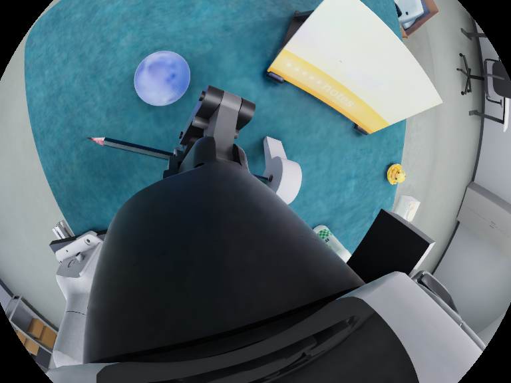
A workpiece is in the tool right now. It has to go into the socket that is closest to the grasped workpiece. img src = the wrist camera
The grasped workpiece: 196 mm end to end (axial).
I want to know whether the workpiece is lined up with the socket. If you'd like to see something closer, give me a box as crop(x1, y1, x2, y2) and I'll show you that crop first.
crop(220, 140, 320, 240)
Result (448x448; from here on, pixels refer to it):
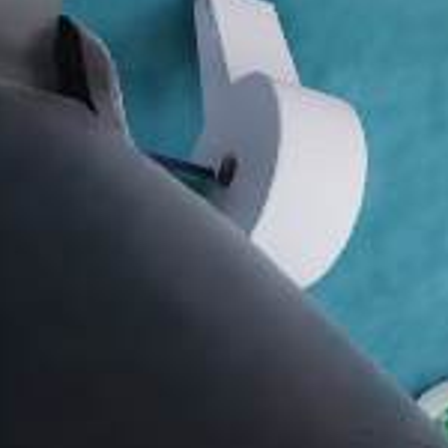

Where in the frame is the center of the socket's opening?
(227, 170)

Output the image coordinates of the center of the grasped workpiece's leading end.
(208, 184)

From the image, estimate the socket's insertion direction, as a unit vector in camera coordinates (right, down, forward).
[0.91, 0.21, 0.35]

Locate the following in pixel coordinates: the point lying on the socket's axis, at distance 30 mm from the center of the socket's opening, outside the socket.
(117, 140)

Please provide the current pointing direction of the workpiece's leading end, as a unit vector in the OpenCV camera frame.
[0.84, 0.19, 0.50]

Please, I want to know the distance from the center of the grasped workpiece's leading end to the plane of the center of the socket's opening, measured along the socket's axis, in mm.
3

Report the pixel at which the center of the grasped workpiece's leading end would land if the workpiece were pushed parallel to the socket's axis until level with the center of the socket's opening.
(218, 187)

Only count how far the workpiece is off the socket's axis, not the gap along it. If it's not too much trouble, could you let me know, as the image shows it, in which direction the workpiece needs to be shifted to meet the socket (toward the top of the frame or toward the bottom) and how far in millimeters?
Toward the top of the frame, 5 mm

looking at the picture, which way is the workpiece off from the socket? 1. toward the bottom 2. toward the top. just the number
1

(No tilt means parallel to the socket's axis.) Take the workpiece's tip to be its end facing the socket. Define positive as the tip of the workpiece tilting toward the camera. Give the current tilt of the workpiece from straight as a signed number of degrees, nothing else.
-9.4
